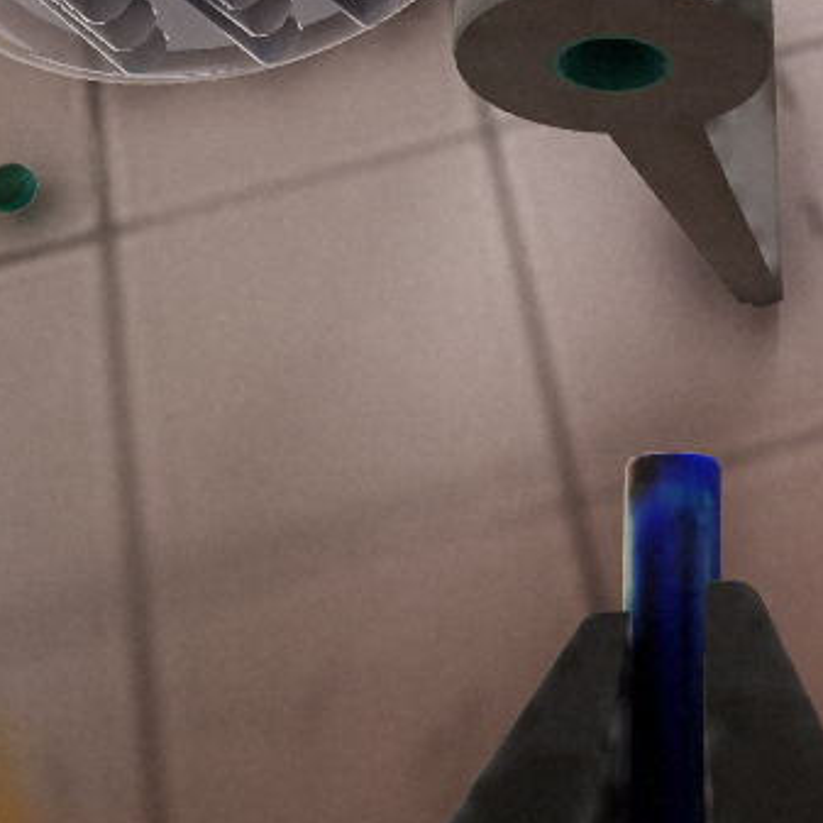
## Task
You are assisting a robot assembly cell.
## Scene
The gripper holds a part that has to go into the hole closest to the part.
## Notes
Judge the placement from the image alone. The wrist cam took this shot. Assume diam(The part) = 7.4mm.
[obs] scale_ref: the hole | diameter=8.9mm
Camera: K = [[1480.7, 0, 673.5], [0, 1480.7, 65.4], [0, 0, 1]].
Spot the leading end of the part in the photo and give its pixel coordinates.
(673, 457)
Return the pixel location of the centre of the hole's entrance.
(613, 65)
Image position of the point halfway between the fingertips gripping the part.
(671, 662)
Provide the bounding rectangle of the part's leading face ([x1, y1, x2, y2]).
[625, 450, 722, 463]
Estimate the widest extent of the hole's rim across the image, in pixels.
110 px
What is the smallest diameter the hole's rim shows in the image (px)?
52 px
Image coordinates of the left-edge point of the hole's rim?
(558, 64)
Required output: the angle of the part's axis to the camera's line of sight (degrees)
82°
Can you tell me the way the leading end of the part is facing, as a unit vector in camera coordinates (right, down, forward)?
[0.01, -0.92, 0.38]
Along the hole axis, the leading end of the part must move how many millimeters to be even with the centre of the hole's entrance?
30.5 mm
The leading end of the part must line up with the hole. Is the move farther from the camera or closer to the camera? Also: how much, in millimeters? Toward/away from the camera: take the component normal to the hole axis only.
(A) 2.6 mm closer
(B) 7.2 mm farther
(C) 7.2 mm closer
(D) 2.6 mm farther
C
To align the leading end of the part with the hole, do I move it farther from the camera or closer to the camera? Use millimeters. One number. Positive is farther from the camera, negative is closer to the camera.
-7.2
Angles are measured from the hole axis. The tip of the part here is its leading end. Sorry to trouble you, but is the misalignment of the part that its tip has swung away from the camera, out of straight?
No
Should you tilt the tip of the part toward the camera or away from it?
away
